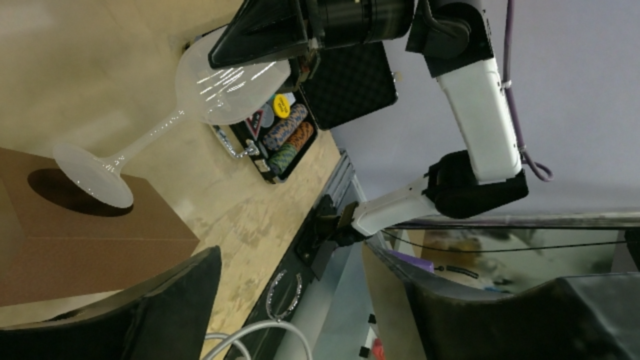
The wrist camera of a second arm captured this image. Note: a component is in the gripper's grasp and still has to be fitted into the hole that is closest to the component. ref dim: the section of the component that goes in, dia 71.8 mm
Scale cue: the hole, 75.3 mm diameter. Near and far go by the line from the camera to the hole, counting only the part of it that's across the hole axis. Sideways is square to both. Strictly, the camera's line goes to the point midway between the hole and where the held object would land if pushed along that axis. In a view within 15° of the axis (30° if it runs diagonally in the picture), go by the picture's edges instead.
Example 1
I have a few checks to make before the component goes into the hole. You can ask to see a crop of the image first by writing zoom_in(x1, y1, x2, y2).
zoom_in(0, 0, 310, 310)
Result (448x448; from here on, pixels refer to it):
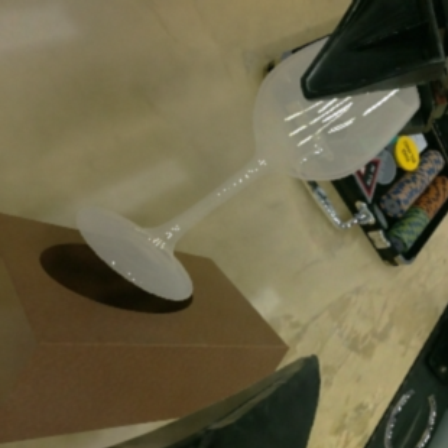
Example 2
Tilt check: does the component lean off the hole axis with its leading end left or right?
left
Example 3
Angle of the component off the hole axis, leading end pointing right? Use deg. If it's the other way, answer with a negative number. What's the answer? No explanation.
-20
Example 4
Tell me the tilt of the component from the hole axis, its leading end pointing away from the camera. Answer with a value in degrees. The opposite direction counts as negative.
-1
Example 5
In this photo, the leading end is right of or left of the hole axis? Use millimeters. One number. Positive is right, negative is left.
0
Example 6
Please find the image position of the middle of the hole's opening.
(124, 277)
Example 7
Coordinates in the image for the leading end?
(137, 256)
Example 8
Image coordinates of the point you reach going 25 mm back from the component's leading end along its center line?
(173, 230)
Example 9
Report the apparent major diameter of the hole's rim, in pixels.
159
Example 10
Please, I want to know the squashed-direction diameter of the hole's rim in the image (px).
56
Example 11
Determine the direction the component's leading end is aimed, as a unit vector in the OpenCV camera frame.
[-0.75, 0.65, -0.16]
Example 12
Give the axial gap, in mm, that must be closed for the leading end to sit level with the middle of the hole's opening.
15 mm
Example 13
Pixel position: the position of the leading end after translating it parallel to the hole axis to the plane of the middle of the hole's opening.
(124, 277)
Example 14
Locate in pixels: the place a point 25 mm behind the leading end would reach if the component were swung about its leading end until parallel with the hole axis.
(158, 221)
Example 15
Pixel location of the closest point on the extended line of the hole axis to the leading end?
(137, 256)
